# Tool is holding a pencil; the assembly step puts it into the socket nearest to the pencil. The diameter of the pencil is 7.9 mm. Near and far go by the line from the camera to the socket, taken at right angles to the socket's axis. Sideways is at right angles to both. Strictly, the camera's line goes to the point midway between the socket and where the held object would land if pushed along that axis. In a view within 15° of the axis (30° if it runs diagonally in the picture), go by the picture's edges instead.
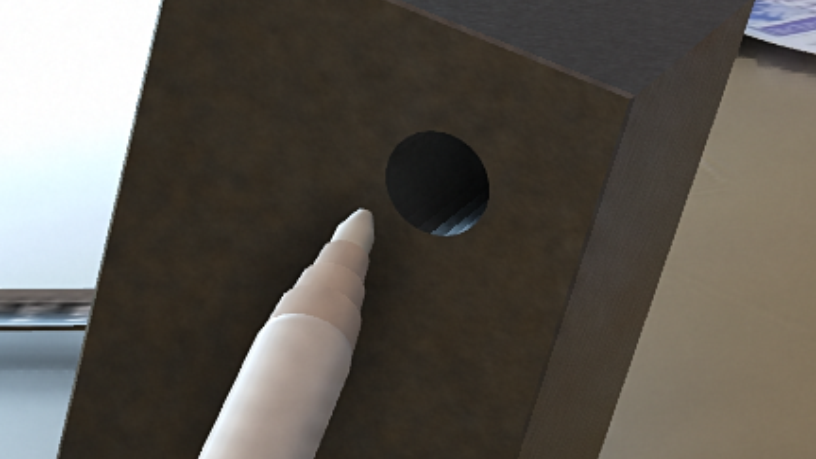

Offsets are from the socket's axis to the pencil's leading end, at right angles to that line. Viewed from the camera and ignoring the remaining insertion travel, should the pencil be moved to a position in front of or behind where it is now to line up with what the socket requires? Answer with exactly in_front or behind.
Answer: in_front
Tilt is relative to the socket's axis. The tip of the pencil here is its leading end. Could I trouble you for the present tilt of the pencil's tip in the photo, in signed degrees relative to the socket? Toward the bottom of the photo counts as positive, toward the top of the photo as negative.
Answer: -21°
